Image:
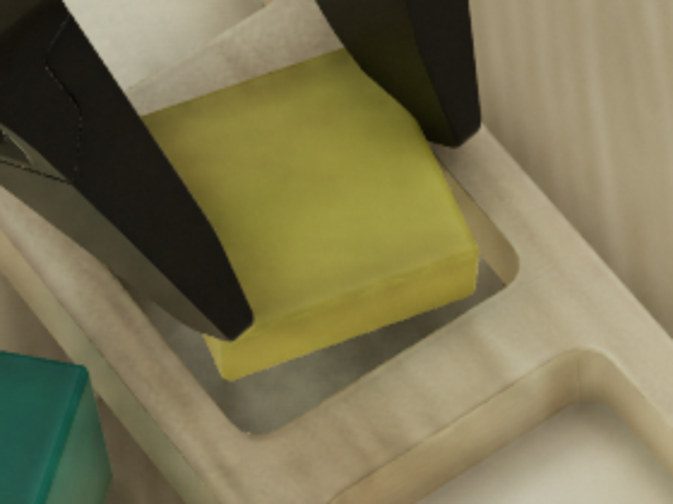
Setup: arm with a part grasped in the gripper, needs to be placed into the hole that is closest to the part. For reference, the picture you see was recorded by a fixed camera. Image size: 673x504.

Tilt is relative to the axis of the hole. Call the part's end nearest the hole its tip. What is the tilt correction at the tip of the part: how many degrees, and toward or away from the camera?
6° toward the camera

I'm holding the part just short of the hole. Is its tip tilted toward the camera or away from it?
Away from the camera.

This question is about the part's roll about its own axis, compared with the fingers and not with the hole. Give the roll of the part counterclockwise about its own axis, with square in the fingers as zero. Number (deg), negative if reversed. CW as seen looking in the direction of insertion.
-22

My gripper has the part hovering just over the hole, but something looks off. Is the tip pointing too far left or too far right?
Too far left.

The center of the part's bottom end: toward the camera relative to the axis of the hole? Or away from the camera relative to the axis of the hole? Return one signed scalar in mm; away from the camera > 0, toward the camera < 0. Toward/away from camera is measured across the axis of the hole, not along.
-1

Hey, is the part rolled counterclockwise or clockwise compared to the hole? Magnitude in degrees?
clockwise, 12°

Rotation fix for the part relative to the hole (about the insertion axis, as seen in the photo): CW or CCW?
CCW

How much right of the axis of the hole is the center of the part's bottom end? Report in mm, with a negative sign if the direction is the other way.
0

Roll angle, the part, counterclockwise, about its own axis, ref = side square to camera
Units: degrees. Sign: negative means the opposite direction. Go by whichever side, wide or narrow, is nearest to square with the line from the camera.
25

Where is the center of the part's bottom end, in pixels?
x=300, y=230

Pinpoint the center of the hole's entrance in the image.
x=298, y=243

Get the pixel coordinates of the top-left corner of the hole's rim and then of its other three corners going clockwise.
x=65, y=217, x=345, y=50, x=534, y=269, x=250, y=446

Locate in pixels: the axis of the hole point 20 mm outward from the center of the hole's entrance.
x=282, y=148

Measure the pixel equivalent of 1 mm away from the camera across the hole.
7.1

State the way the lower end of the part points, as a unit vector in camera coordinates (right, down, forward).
[-0.09, 0.51, 0.86]

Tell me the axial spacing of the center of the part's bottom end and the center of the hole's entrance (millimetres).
4 mm

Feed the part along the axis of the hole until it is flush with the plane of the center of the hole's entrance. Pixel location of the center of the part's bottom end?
x=303, y=247

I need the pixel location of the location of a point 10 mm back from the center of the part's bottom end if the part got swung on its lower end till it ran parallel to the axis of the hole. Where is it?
x=292, y=182

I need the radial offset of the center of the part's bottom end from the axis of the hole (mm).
1 mm
